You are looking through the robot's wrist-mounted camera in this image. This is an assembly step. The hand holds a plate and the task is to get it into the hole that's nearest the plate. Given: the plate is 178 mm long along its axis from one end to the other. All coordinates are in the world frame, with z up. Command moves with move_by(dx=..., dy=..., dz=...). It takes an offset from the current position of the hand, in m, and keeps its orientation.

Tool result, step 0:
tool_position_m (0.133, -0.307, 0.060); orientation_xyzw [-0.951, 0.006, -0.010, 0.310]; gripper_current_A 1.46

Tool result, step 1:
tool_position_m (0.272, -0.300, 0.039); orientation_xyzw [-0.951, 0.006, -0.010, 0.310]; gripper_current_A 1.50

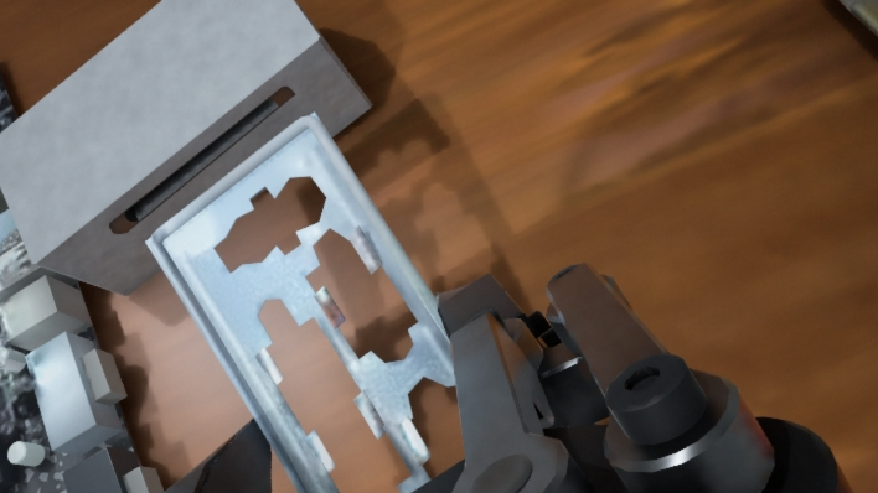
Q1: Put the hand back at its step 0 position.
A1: move_by(dx=-0.139, dy=-0.007, dz=0.021)

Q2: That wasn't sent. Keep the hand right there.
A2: move_by(dx=0.000, dy=0.000, dz=0.000)
